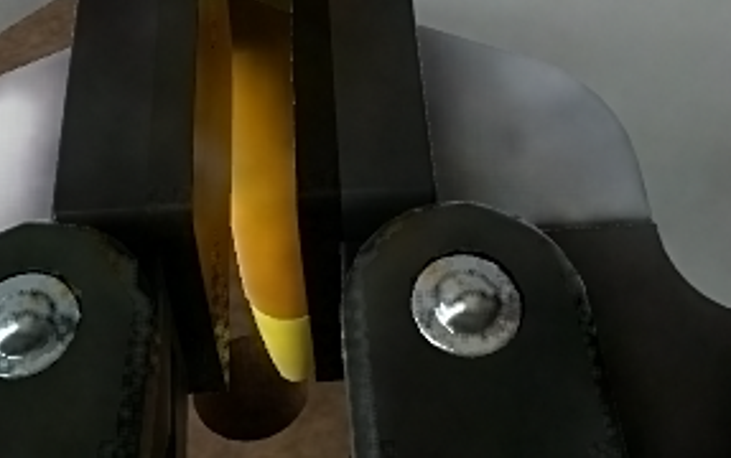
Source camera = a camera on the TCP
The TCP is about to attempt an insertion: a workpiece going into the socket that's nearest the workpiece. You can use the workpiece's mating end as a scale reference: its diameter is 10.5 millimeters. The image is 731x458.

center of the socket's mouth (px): (251, 385)
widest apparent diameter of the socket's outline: 120 px
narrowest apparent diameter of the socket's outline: 104 px
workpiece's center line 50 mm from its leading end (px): (269, 39)
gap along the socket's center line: 2.8 mm
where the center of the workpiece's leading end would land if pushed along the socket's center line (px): (298, 379)
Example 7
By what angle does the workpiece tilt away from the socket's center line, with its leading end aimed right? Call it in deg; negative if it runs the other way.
-1
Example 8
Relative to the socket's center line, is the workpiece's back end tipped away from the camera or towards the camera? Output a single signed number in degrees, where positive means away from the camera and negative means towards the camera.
-4
